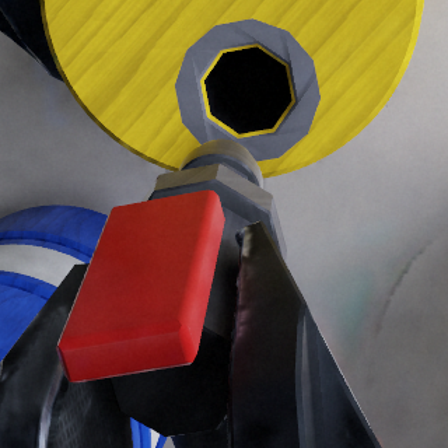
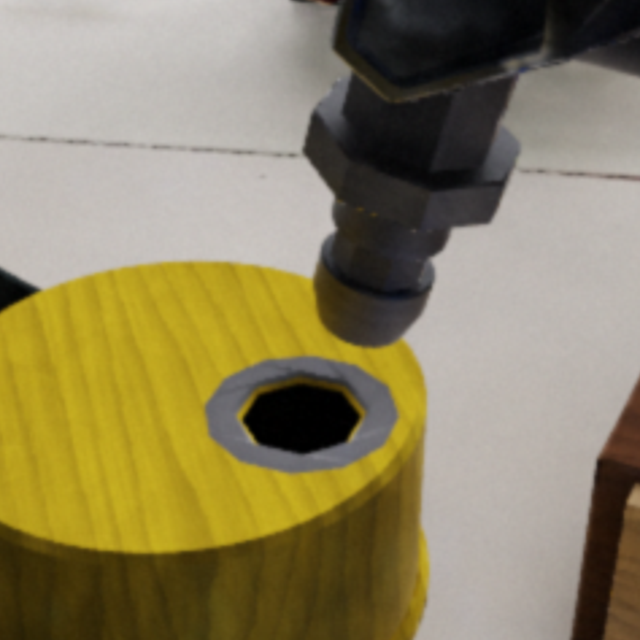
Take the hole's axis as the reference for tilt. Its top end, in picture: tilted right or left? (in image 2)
right
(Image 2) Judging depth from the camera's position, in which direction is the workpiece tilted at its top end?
Toward the camera's position
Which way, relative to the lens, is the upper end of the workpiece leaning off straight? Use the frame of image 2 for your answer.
Toward the lens
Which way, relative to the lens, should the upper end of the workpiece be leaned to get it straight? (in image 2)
Away from the lens
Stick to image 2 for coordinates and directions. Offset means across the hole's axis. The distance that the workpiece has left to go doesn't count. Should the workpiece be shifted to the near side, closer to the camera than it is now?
No
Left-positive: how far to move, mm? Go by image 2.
6.5 mm
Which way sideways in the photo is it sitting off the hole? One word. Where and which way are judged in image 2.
right
